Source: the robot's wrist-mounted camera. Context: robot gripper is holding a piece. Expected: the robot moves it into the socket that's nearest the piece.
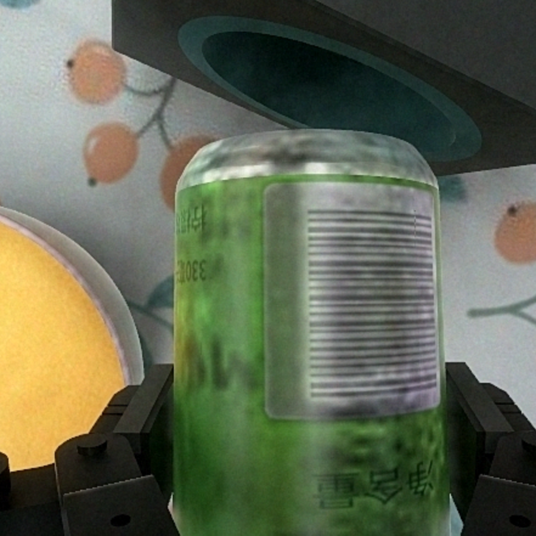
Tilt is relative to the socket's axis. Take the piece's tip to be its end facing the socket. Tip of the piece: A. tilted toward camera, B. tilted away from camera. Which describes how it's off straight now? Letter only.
B

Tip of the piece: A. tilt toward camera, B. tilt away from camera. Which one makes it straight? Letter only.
A

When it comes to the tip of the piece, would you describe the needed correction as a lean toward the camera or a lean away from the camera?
Toward

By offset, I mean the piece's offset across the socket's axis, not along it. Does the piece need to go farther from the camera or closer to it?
Closer to the camera, by 3 mm.

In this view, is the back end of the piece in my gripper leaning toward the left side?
No

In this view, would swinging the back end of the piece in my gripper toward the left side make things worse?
No
